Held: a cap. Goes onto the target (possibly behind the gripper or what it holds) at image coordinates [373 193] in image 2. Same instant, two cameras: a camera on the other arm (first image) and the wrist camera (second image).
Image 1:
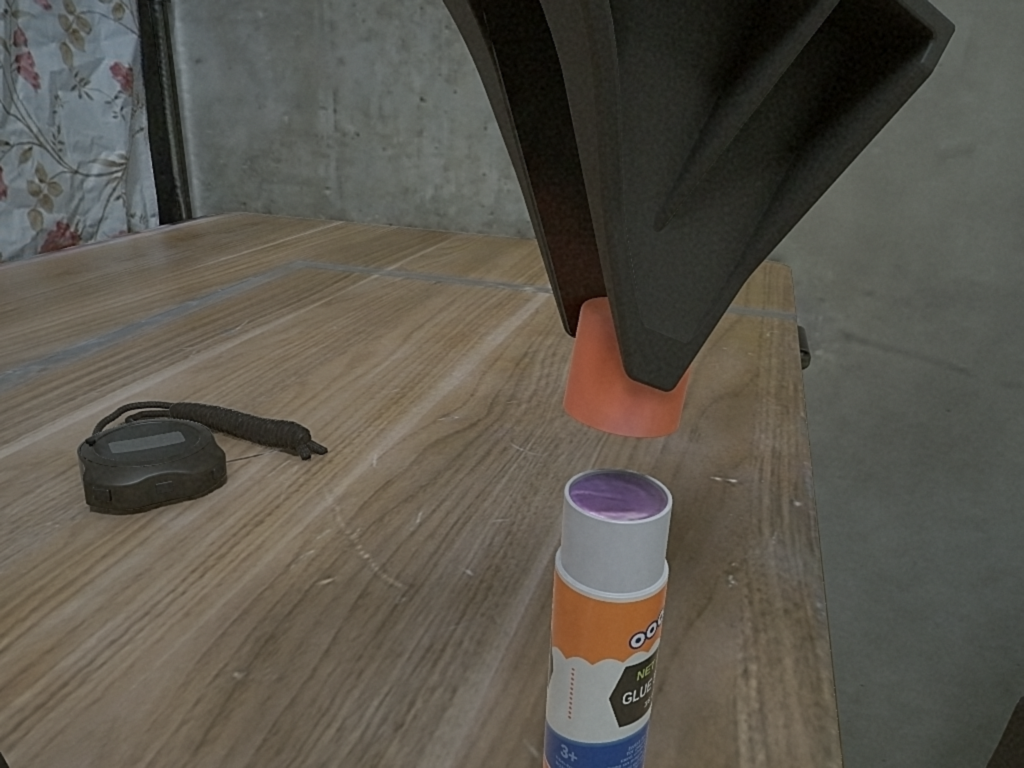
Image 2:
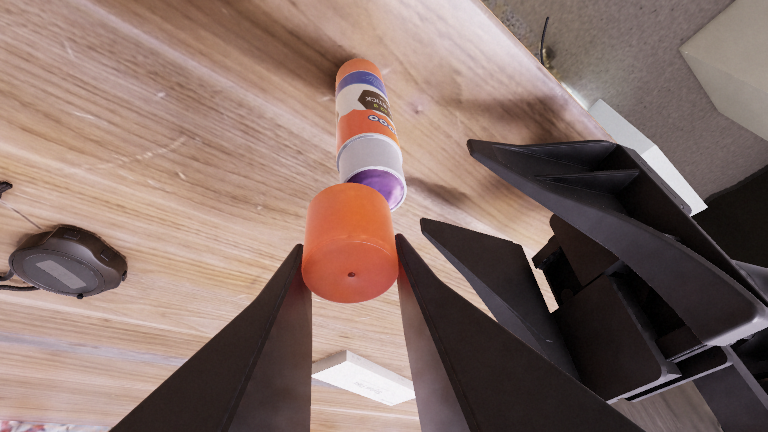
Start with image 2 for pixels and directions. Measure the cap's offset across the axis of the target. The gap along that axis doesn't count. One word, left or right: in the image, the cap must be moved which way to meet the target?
right
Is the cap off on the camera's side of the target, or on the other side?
the camera's side
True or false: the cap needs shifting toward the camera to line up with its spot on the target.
False
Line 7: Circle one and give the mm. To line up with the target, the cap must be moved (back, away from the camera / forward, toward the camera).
Back, away from the camera, 4 mm
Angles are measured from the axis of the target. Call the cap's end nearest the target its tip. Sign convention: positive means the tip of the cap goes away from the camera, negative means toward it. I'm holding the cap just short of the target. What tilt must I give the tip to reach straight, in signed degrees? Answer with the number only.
-6
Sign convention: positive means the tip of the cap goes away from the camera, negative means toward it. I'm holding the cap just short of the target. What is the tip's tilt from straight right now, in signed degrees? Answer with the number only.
6
